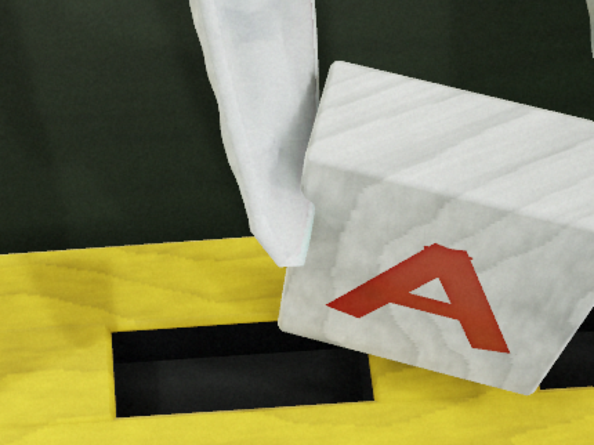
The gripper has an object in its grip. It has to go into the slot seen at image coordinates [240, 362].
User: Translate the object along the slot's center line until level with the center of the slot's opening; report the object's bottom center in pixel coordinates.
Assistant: x=403, y=363
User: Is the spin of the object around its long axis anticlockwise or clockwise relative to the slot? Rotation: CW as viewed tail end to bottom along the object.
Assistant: Clockwise
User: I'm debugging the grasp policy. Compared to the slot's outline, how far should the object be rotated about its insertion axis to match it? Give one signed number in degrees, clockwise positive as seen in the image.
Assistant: -20°
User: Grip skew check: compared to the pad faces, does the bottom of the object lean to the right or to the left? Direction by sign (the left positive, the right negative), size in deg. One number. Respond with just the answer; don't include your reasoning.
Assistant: 0
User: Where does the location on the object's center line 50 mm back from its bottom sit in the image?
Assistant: x=473, y=170
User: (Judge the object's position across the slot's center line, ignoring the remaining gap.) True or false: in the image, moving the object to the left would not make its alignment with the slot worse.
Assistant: True
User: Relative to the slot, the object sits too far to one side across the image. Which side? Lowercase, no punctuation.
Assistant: right
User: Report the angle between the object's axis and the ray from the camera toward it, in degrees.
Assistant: 20°
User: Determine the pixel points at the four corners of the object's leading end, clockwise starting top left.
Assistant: x=298, y=249, x=551, y=314, x=532, y=398, x=275, y=331
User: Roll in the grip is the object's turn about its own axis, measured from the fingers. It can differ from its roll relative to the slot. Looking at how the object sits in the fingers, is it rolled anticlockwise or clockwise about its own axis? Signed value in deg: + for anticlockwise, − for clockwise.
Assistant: -19
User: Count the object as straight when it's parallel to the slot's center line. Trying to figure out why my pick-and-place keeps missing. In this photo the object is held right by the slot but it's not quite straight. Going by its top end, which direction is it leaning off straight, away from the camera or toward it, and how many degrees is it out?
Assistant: Toward the camera, 8°
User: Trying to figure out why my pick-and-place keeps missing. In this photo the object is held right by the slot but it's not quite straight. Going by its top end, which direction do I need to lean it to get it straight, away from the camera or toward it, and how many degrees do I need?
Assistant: Away from the camera, 8°
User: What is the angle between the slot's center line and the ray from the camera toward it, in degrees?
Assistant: 25°
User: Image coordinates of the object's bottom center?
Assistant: x=412, y=322
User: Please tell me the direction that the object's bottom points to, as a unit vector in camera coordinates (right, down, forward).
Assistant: [0.07, 0.32, 0.95]
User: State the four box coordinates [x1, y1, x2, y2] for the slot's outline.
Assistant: [108, 307, 378, 418]
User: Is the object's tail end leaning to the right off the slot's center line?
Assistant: Yes
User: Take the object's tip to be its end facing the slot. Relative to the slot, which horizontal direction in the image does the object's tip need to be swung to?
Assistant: Right
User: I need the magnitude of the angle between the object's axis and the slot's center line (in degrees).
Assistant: 8°
